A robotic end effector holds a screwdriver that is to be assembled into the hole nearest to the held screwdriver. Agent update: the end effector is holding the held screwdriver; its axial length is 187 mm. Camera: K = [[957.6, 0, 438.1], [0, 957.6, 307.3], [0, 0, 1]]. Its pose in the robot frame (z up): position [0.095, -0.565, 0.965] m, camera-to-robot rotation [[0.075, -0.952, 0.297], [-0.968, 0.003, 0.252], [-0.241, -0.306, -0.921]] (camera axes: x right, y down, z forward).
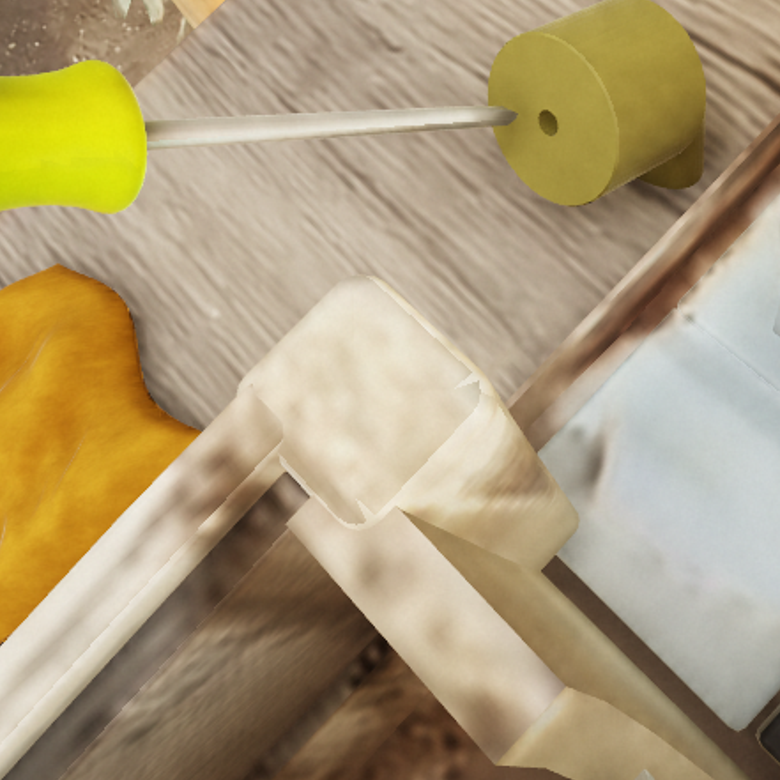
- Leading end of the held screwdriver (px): (516,114)
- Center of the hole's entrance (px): (548,123)
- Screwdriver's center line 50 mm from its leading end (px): (347,123)
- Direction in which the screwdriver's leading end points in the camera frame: [0.72, -0.17, 0.67]
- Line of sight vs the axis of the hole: 50°
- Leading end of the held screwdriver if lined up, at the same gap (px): (544,124)
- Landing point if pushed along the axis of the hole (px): (519,113)
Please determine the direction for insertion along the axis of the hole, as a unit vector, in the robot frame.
[0.61, -0.61, -0.51]
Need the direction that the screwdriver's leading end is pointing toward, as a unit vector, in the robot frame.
[0.41, -0.53, -0.74]
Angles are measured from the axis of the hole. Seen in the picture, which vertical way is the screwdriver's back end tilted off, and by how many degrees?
Up, 14°
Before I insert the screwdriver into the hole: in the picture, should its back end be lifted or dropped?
Dropped
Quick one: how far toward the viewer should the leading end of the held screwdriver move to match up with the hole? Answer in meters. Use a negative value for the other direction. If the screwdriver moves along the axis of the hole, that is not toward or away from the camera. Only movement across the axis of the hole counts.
0.008
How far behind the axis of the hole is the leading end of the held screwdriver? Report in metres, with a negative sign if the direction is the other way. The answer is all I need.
0.008
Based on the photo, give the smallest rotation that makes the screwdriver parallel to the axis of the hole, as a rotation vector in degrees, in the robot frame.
[-10, -14, 4]
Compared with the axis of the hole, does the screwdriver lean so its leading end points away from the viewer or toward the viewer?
Away
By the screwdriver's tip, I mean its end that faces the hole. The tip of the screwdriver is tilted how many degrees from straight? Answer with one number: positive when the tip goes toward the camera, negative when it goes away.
-11°
